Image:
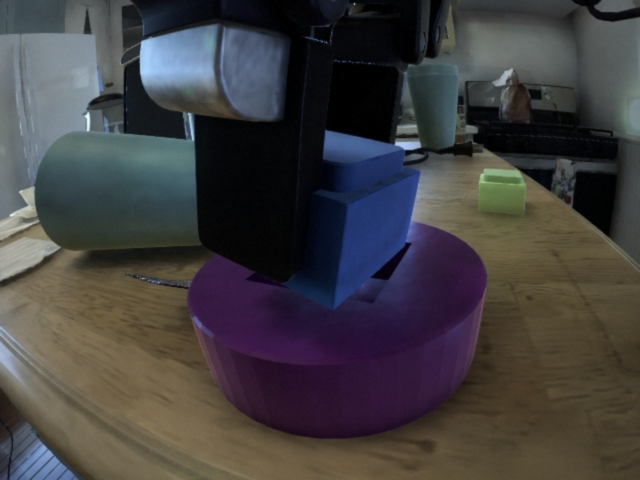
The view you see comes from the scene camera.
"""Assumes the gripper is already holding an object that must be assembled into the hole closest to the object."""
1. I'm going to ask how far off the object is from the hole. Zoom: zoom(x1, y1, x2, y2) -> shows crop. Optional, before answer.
zoom(80, 100, 460, 480)
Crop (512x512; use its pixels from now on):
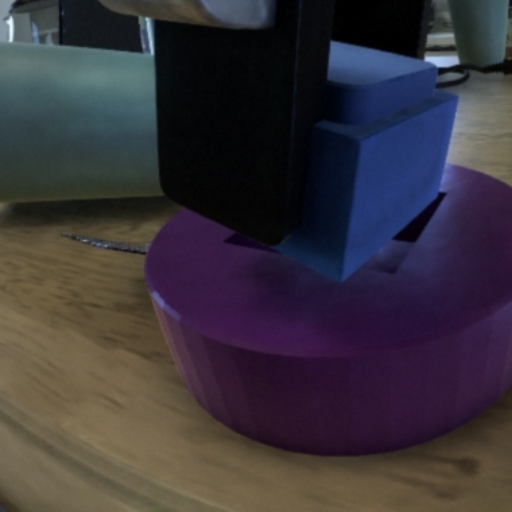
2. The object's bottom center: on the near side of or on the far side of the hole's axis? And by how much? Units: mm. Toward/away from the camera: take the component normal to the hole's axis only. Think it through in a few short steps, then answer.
Bottom at (314,197), hole at (342,216)
Gap along the axis ≈ 11.1 mm
Pushed straight in, it lands at (321,254)
Its miss has a component of 36.0 px to the near side
Scale that way ≈ 2.32 px/mm
Offset = 36.0 / 2.32 = 15.5 mm
=> Near side, 15.5 mm
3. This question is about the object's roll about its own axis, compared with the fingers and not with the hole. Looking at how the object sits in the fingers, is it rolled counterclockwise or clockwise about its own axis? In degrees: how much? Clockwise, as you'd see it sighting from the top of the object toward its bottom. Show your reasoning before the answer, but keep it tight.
Across its bottom, its midline runs from (245,167) to (399,233)
Square in the fingers, that would run from (239,170) to (403,229)
So it's rolled about 5° clockwise
=> Clockwise, 5°
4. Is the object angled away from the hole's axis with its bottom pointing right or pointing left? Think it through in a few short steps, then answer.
Bottom at (314,197)
10 mm back along its center line: (319,141)
If it were straight, that would be at (307,139)
The difference has a component of 11.5 px right
At about 6.29 px/mm, that's 11.5 / 6.29 = 1.8 mm
Its top leans asin(1.8 / 10) = 10° that way, so its bottom points left
=> Left
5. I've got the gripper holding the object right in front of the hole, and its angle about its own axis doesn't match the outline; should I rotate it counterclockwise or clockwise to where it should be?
Rotate it 8° counterclockwise.
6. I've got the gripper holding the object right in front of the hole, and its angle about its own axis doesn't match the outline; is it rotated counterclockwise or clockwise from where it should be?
It's rotated 8° clockwise from where it should be.
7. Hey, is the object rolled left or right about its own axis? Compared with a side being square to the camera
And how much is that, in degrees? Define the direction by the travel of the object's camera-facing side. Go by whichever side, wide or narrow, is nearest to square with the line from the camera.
Left, 34°
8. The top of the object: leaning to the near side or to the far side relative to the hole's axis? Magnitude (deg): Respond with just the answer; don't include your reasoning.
Near side, 7°
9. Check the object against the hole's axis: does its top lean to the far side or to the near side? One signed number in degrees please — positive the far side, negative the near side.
-7
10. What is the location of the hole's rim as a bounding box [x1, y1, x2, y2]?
[222, 180, 447, 274]
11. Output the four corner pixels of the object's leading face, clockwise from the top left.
(178,196), (297,145), (438,196), (342,285)
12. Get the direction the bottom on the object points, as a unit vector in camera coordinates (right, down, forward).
[-0.09, 0.88, 0.46]
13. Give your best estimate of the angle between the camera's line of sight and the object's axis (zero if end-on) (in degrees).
61°
